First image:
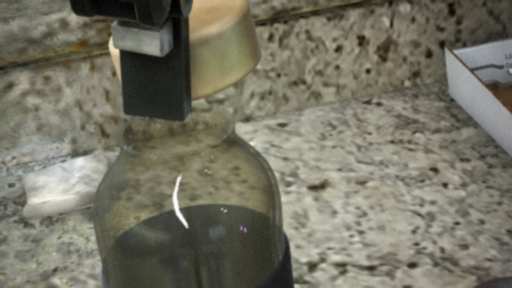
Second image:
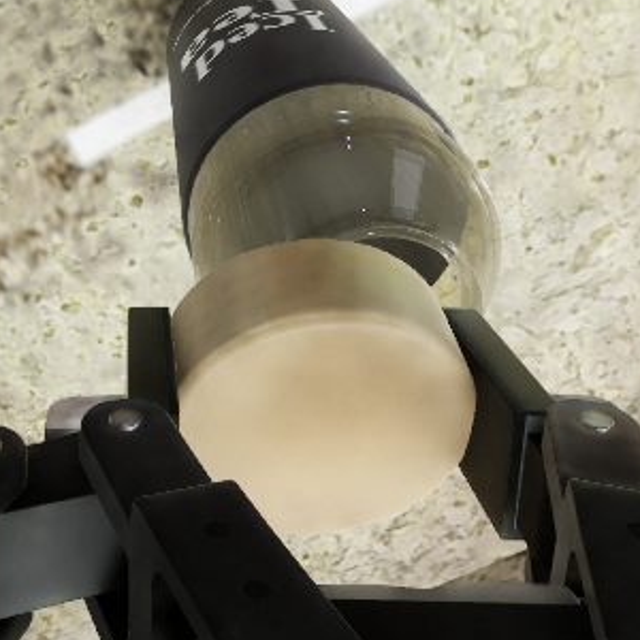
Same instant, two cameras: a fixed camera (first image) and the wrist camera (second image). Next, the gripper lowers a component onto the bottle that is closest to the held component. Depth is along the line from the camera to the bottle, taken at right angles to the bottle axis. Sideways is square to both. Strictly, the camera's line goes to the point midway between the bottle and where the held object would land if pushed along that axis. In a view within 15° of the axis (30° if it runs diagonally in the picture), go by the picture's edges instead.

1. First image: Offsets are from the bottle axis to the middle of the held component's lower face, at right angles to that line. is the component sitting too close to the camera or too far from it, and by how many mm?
too far from the camera, 14.1 mm
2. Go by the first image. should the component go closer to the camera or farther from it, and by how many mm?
closer to the camera, 14.1 mm
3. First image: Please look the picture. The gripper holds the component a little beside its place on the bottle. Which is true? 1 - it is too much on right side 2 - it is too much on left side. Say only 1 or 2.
1
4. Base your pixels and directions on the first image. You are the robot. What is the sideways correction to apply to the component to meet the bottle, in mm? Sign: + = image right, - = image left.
-8.9 mm
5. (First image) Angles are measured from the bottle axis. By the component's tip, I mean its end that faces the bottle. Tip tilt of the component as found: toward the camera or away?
As found, the tip is tilted 3° toward the camera.
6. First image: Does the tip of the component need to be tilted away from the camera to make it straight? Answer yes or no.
yes
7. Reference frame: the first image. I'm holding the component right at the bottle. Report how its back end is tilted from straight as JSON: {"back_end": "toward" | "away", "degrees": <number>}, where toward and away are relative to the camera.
{"back_end": "away", "degrees": 3}
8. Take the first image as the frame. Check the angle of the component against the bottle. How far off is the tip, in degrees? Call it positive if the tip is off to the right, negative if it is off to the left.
+9°
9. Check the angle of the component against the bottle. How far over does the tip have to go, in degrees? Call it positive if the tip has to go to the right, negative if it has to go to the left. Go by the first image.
-9°
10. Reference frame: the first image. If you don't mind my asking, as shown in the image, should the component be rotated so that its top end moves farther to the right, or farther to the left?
Its top end should move 9° farther to the right.
